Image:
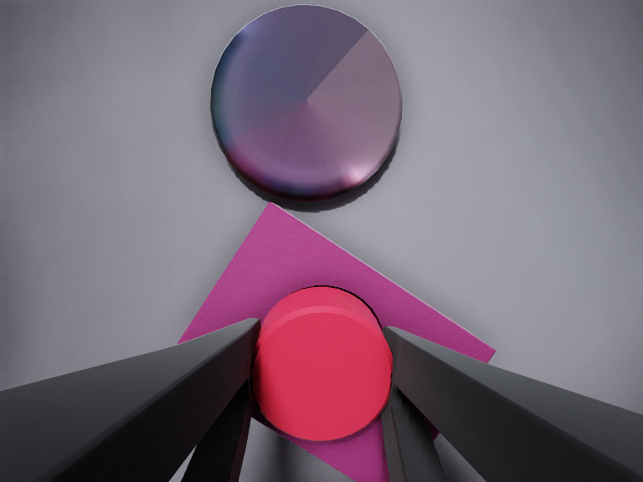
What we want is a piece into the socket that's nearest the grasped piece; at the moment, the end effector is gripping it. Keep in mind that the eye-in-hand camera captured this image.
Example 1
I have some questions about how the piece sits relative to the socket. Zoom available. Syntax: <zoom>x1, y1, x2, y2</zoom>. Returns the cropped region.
<zoom>180, 220, 440, 480</zoom>
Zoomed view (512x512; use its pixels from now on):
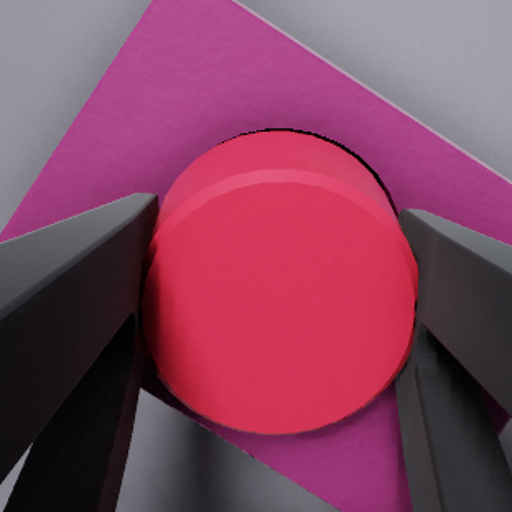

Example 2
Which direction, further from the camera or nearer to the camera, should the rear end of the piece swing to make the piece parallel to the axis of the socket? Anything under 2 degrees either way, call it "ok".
Nearer

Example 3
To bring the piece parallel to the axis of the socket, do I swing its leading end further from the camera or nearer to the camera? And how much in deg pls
6 degrees further

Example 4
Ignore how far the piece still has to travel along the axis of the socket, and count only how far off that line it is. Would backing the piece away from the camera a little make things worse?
No

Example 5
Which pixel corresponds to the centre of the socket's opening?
[279, 252]

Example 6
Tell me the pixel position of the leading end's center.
[275, 249]

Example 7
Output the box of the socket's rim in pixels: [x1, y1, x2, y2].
[153, 128, 403, 374]

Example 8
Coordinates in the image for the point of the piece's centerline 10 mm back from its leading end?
[277, 291]

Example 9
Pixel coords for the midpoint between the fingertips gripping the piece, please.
[275, 251]

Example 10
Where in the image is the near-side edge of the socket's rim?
[270, 128]

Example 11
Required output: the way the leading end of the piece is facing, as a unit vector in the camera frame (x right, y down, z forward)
[-0.03, -0.16, 0.99]

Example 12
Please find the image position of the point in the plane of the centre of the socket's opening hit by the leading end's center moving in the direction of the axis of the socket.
[275, 239]

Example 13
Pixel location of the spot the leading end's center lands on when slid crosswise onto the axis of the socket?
[279, 262]
